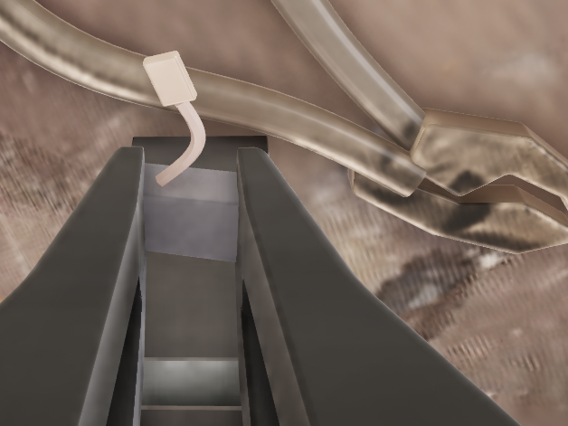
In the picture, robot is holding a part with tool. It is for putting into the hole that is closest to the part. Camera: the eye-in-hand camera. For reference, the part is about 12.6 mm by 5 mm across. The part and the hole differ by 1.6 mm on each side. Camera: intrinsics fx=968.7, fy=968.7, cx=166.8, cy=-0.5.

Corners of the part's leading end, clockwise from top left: [145, 220], [244, 231], [239, 263], [137, 252]
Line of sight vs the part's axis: 40.6°
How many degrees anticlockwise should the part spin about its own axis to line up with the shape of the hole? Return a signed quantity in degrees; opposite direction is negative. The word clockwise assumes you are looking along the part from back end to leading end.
8.2
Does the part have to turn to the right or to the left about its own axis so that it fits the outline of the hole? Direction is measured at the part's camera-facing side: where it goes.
Right
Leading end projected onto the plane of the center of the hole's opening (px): [195, 384]
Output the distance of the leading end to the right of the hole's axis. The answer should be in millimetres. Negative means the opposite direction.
0
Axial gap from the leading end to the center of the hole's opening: 21 mm
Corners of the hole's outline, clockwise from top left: [138, 360], [258, 361], [261, 406], [133, 405]
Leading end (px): [191, 241]
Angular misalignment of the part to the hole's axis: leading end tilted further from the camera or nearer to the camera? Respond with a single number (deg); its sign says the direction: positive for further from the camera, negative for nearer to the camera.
16.5
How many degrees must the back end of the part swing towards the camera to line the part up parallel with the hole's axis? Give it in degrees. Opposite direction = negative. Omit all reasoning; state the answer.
-16.5
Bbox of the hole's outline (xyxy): [133, 360, 261, 406]
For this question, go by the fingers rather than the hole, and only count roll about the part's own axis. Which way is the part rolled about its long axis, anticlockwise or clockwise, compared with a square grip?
Clockwise
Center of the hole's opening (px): [197, 382]
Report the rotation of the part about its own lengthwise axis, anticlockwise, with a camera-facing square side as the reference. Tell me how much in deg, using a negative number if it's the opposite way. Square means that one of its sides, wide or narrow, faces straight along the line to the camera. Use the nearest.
-11.0
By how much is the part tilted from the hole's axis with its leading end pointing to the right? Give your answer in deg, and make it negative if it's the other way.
0.4
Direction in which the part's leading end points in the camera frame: [0.04, 0.81, 0.58]
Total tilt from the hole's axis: 16.5°
